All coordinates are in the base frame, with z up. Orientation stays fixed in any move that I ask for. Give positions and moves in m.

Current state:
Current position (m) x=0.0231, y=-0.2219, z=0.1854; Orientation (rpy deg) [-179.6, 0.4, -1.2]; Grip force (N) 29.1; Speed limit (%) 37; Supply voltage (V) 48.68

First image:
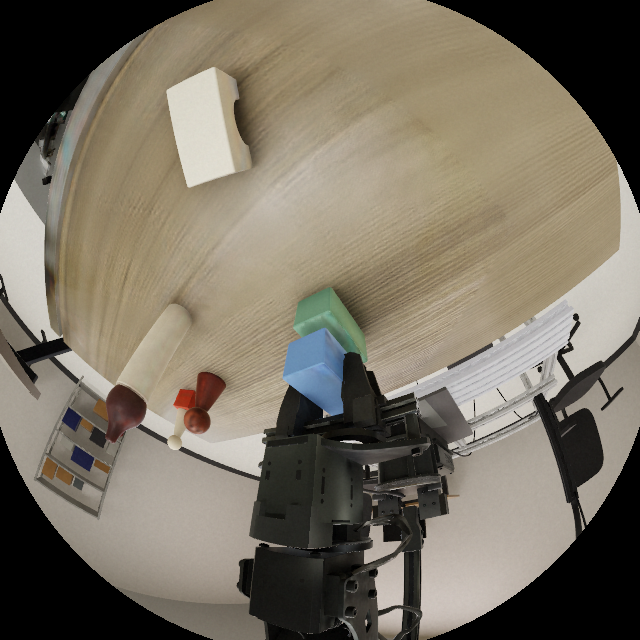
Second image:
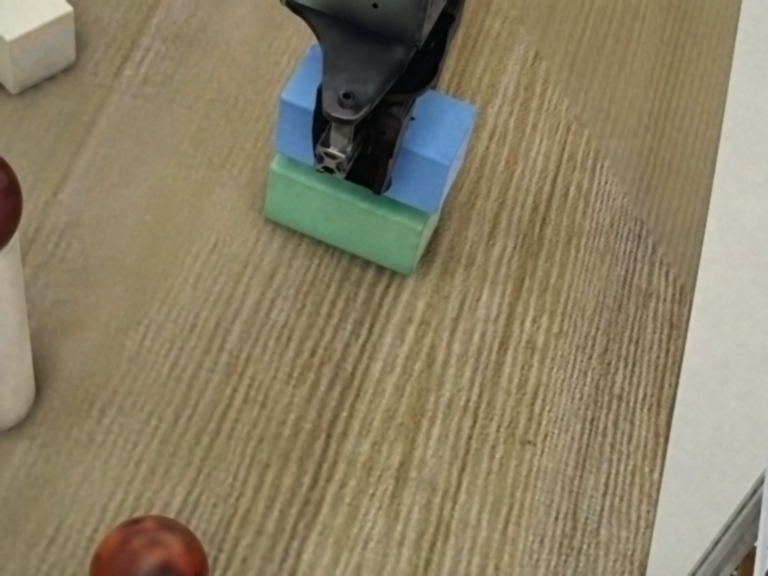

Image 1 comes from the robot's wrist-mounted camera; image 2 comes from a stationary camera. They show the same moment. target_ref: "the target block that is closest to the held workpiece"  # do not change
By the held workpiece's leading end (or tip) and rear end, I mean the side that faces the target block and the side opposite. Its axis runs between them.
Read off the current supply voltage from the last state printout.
48.68 V
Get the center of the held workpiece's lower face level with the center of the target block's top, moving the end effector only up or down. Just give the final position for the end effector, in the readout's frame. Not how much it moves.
x=0.0231, y=-0.2219, z=0.1745
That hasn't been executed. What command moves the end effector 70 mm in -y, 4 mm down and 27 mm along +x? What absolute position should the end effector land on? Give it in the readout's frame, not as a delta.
x=0.0501, y=-0.2919, z=0.1814
